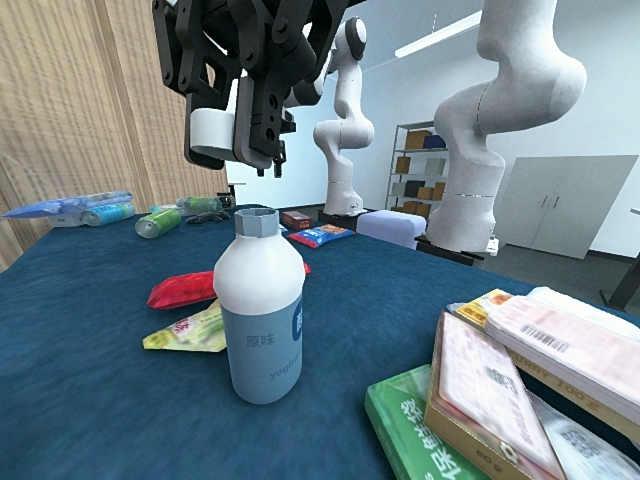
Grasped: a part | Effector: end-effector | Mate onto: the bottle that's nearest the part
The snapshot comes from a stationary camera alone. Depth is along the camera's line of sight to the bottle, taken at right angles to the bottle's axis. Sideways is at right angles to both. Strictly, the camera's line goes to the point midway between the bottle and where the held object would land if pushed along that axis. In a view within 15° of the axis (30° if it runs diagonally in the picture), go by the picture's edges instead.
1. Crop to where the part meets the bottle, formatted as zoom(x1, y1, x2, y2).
zoom(140, 80, 320, 260)
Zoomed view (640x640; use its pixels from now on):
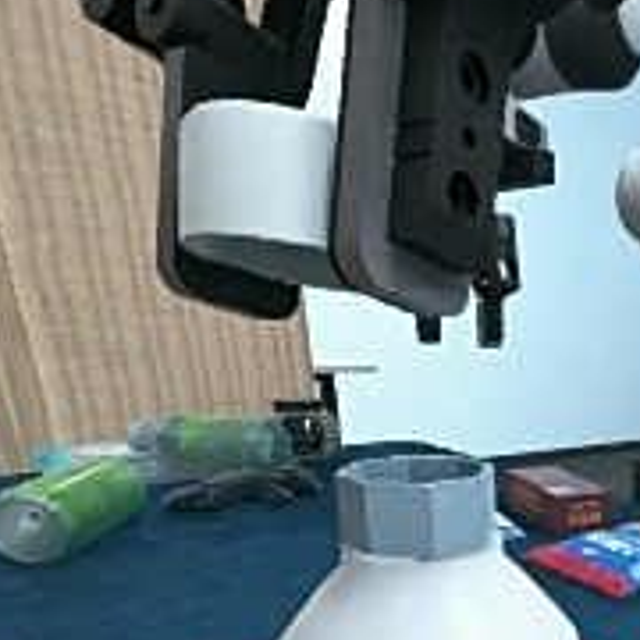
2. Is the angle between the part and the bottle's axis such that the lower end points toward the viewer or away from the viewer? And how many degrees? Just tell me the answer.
Toward, 8°
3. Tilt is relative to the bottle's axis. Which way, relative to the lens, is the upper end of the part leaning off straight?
Away from the lens
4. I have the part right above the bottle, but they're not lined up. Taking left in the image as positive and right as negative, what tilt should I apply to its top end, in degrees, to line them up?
7°
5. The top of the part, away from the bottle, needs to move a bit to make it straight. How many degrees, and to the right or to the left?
7° to the left
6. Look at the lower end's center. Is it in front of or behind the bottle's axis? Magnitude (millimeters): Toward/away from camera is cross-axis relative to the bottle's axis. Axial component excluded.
Can't tell exactly from this view: somewhere between 17.0 mm in front and 2.0 mm in front. A closer look or another angle would help.
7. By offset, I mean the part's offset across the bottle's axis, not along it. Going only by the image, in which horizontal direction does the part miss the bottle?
Leftward
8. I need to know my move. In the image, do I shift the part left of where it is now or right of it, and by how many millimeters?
Right of it, 14.7 mm
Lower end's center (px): (310, 269)
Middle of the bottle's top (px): (417, 469)
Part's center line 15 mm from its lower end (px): (313, 171)
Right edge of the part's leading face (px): (424, 289)
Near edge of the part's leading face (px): (302, 243)
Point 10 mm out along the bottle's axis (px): (413, 418)
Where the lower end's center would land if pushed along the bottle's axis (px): (336, 480)
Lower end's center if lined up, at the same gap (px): (402, 276)
